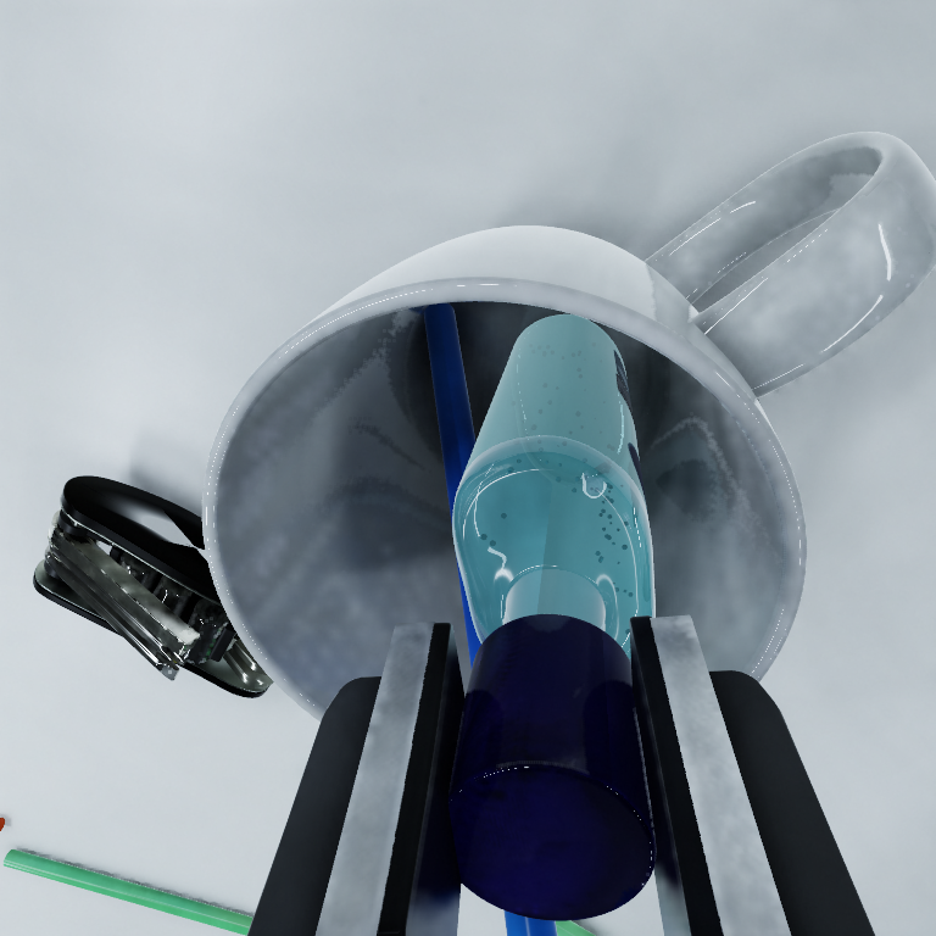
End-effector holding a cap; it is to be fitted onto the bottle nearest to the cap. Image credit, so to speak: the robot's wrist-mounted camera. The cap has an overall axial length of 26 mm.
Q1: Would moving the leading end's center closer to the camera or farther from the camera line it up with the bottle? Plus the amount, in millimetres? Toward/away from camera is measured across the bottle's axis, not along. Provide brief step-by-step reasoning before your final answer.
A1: Leading end at (552, 679), bottle at (555, 611)
Gap along the axis ≈ 12.6 mm
Pushed straight on, it lands at (557, 621)
Its miss has a component of 9.7 px farther from the camera
Scale that way ≈ 5.1 px/mm
Offset = 9.7 / 5.1 = 1.9 mm
So: Closer, 1.9 mm
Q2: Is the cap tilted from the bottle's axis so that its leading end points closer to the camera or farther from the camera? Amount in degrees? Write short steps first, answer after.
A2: If it were straight, the cap would be seen about 44° from end-on
It's seen about 40° from end-on
Its rear end leans 44 - 40 = 4° closer to the camera, so its leading end points farther from the camera
So: Farther, 4°
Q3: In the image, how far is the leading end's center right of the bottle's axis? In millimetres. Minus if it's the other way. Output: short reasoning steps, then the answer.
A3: Leading end at (552, 679), bottle at (555, 611)
Gap along the axis ≈ 12.6 mm
Pushed straight on, it lands at (557, 621)
Its miss has a component of 2.4 px right
Scale that way ≈ 6.53 px/mm
Offset = 2.4 / 6.53 = 0.4 mm
So: 0.4
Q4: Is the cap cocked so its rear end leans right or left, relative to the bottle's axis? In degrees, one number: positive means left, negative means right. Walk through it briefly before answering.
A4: Leading end at (552, 679)
20 mm back along its center line: (545, 799)
If it were straight, that would be at (541, 807)
The difference has a component of 4.1 px right
At about 8.99 px/mm, that's 4.1 / 8.99 = 0.5 mm
Its rear end leans asin(0.5 / 20) = 1° that way, so its leading end points left
So: -1
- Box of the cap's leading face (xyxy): [472, 612, 634, 741]
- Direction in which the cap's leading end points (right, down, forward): [0.15, -0.39, 0.91]
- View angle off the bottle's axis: 39°
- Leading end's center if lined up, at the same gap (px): (550, 669)
